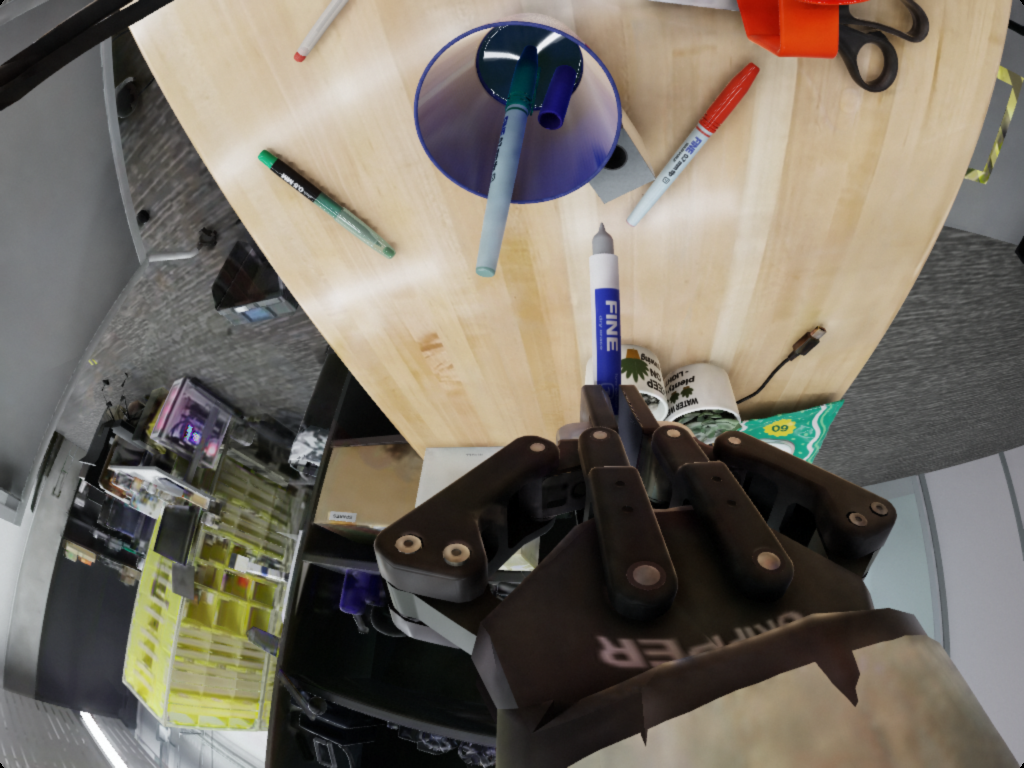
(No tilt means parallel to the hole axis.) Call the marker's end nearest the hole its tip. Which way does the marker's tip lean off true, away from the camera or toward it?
Toward

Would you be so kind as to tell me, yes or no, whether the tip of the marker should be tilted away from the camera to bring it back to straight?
Yes

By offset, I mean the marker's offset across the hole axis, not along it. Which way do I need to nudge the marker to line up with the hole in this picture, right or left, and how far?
Right, 9.4 mm

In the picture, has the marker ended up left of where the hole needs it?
Yes

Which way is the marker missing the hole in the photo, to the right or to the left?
It's missing it to the left.
